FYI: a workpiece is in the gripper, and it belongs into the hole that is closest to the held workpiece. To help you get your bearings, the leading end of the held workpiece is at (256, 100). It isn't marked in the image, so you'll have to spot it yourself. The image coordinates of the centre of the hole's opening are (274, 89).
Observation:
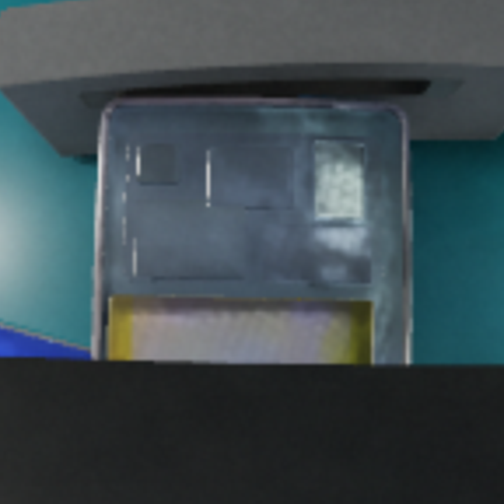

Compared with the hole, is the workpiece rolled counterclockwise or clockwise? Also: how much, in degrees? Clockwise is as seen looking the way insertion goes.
0°

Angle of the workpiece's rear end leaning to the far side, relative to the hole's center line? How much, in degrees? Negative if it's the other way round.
2

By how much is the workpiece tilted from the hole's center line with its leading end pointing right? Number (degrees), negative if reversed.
4

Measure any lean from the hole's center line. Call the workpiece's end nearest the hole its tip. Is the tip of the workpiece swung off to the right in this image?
Yes.

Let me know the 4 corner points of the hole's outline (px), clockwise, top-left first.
(112, 91), (433, 80), (422, 95), (120, 106)

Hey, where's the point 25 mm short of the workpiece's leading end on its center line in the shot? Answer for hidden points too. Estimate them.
(254, 193)

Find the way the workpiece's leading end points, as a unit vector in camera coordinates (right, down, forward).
[0.02, -1.00, 0.03]

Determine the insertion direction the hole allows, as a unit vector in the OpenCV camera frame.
[-0.05, -1.00, 0.07]

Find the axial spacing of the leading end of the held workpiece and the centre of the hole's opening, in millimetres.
3

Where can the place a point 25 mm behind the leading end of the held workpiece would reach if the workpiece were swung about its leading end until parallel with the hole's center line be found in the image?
(261, 192)

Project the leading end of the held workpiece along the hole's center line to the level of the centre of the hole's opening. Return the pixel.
(255, 90)
